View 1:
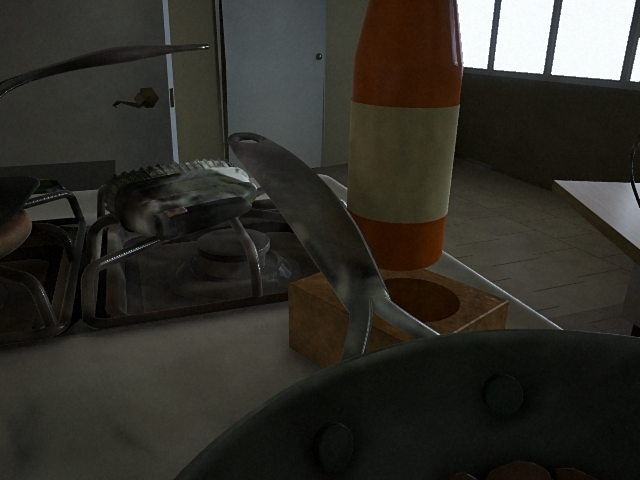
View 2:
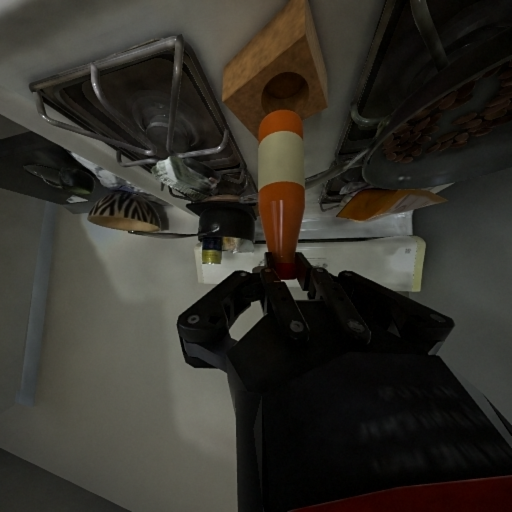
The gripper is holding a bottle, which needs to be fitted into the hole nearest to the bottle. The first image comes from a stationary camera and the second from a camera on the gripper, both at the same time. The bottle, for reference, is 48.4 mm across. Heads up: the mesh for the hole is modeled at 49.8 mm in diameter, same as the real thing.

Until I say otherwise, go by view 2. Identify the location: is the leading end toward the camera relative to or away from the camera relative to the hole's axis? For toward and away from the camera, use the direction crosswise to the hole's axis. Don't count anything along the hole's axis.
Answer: away

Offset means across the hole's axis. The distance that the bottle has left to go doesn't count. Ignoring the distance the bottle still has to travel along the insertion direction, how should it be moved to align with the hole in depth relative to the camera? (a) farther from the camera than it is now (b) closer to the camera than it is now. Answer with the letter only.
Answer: b

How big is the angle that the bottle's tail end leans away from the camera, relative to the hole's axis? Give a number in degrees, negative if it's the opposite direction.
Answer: -0.7

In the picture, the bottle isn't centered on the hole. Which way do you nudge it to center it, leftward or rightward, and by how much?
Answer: Rightward, 4.6 mm

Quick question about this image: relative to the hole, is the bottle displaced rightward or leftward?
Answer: It's displaced leftward.

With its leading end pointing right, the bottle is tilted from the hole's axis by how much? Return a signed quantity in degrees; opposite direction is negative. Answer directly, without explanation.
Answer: -0.8
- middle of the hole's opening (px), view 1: [410, 298]
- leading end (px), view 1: [392, 254]
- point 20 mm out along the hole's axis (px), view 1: [413, 262]
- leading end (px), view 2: [280, 128]
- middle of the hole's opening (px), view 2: [284, 99]
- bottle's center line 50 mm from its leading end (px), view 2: [280, 171]
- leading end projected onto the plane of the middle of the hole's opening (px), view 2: [280, 108]
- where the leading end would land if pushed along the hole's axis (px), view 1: [390, 296]
